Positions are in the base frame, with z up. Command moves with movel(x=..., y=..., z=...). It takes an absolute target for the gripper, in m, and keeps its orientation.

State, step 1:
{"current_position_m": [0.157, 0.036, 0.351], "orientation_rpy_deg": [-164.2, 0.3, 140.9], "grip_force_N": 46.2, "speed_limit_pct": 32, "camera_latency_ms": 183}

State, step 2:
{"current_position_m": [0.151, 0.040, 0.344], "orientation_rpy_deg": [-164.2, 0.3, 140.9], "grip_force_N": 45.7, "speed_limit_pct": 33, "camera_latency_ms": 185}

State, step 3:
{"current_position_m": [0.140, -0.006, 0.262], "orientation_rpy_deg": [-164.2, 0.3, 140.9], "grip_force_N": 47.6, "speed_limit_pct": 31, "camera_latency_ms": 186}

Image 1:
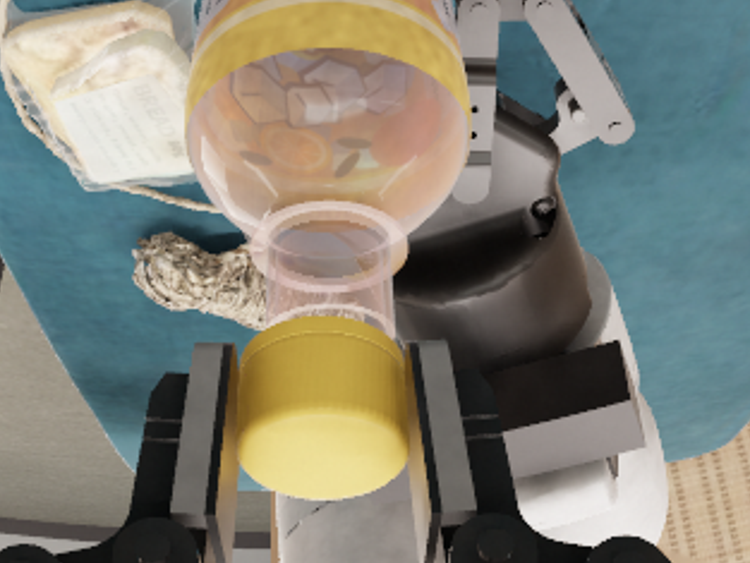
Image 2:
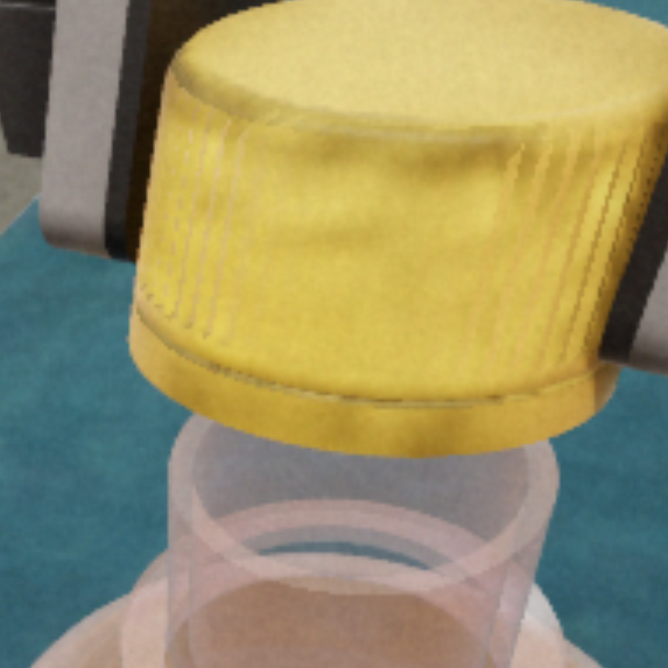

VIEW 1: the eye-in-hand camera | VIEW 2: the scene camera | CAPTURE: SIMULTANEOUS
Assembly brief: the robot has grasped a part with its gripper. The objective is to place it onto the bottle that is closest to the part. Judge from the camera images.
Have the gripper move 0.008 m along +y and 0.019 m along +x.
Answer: movel(x=0.159, y=0.002, z=0.262)
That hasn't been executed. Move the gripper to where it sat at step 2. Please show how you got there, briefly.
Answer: Now at [0.140, -0.006, 0.262]
Move by [0.011, 0.046, 0.082]
x: 0.140 + 0.011 = 0.151
y: -0.006 + 0.046 = 0.040
z: 0.262 + 0.082 = 0.344
Final answer: movel(x=0.151, y=0.040, z=0.344)
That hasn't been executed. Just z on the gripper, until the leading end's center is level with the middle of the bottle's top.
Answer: movel(x=0.140, y=-0.006, z=0.253)
